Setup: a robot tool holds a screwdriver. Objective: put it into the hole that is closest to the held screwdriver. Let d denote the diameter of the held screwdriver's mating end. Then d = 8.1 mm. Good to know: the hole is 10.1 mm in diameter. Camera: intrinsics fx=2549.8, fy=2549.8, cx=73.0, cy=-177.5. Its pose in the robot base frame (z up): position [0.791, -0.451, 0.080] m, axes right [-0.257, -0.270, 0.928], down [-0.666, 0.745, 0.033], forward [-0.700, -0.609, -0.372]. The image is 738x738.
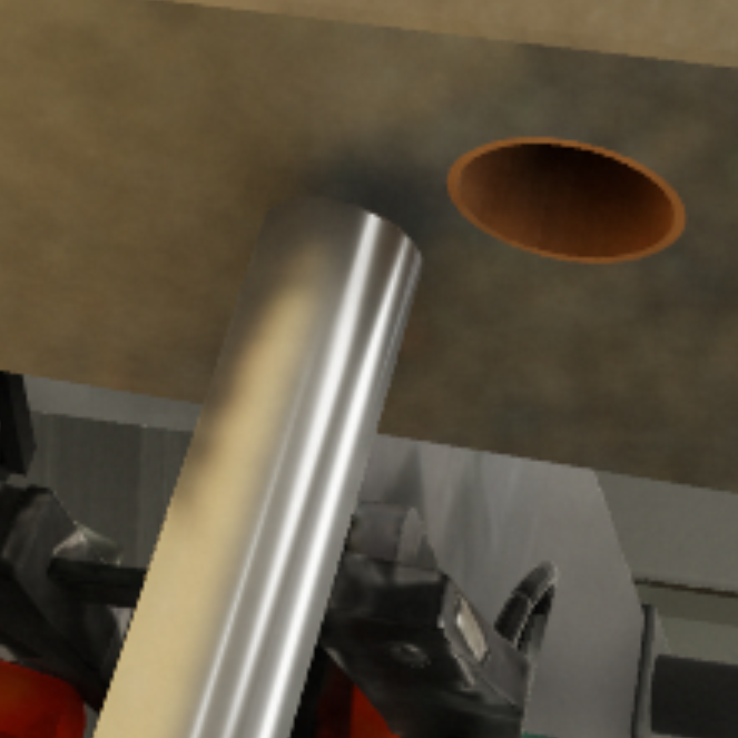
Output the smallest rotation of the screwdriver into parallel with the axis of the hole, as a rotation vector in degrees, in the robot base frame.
[4, 0, 0]
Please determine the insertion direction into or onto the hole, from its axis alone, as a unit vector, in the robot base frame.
[0.04, -1.00, 0.00]
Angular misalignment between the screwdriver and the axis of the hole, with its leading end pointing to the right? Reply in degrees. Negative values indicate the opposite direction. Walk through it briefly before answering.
Leading end at [345, 235]
20 mm back along its center line: [227, 621]
If it were straight, that would be at [255, 627]
The difference has a component of 28.3 px to the left
At about 22.84 px/mm, that's 28.3 / 22.84 = 1.2 mm
Its tail end leans asin(1.2 / 20) = 3° that way, so its leading end points to the right
So: 3
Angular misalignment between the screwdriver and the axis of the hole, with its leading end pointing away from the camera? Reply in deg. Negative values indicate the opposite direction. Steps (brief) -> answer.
If it were straight, the screwdriver would be seen about 61° from end-on
It's seen about 62° from end-on
Its tail end leans 62 - 61 = 1° further from the camera, so its leading end points nearer to the camera
So: -1
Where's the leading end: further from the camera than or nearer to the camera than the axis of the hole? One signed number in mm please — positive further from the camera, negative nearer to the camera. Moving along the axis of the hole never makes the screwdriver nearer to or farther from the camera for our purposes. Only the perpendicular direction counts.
4.1
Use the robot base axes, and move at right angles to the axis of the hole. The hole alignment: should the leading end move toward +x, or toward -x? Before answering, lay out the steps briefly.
Move to the right ≈ 9.8 mm, along [-0.26, -0.01, 0.97]
Move further from the camera ≈ -4.1 mm, along [-0.97, -0.04, -0.26]
x: 9.8 × -0.26 + -4.1 × -0.97 = 1.4 mm
So: +x
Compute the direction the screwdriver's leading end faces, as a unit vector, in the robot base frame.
[0.03, -1.00, 0.06]
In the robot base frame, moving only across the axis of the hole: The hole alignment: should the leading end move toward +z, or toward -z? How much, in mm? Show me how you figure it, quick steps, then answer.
Move to the right ≈ 9.8 mm, along [-0.26, -0.01, 0.97]
Move further from the camera ≈ -4.1 mm, along [-0.97, -0.04, -0.26]
z: 9.8 × 0.97 + -4.1 × -0.26 = 10.6 mm
So: 10.6 mm +z
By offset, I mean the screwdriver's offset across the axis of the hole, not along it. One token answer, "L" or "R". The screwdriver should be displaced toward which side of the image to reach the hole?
R
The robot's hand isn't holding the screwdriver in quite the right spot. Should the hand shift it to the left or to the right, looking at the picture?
It should shift it to the right.
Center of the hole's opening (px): [564, 202]
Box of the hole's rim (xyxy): [457, 143, 674, 257]
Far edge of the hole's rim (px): [550, 253]
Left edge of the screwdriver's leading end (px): [266, 212]
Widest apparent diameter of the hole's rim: 220 px
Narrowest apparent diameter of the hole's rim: 108 px
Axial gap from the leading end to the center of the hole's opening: 2.1 mm
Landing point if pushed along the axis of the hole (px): [353, 198]
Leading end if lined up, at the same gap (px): [558, 239]
